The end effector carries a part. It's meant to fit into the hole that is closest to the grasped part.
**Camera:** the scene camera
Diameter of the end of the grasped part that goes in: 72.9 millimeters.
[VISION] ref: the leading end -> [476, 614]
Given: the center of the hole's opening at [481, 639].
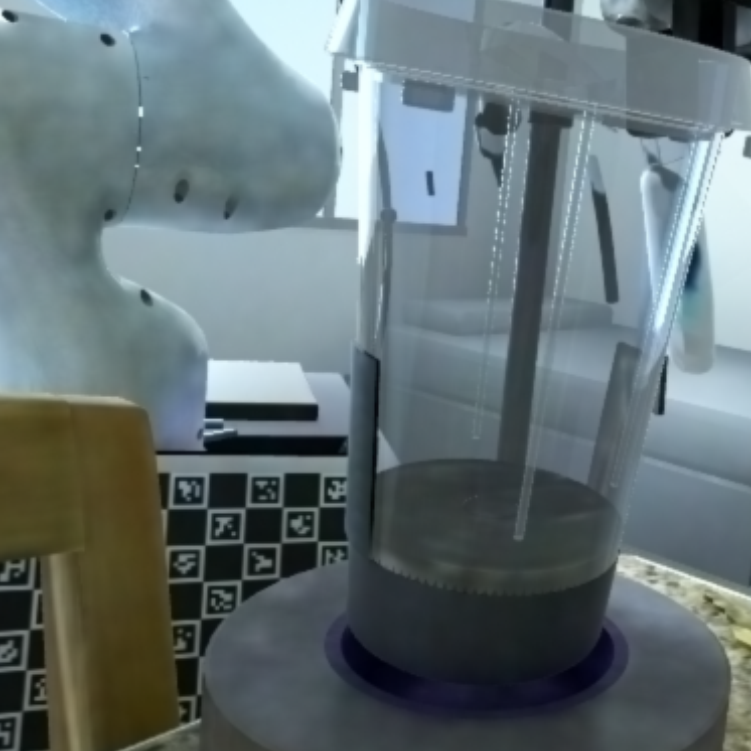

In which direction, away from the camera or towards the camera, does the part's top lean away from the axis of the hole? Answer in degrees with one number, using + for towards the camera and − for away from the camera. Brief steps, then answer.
Leading end at [476, 614]
50 mm back along its center line: [499, 447]
If it were straight, that would be at [492, 441]
The difference has a component of 4.3 px towards the camera
At about 0.95 px/mm, that's 4.3 / 0.95 = 4.5 mm
Its top leans asin(4.5 / 50) = 5° that way, so its leading end points away from the camera
So: 5
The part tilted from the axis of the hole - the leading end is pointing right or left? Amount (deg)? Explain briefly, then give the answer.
Leading end at [476, 614]
50 mm back along its center line: [499, 447]
If it were straight, that would be at [492, 441]
The difference has a component of 7.3 px right
At about 3.72 px/mm, that's 7.3 / 3.72 = 2.0 mm
Its top leans asin(2.0 / 50) = 2° that way, so its leading end points left
So: Left, 2 degrees
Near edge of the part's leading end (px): [468, 688]
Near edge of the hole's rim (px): [475, 710]
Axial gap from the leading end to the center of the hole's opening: 6.2 mm
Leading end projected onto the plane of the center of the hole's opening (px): [474, 635]
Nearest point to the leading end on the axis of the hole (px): [483, 618]
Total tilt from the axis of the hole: 6 degrees
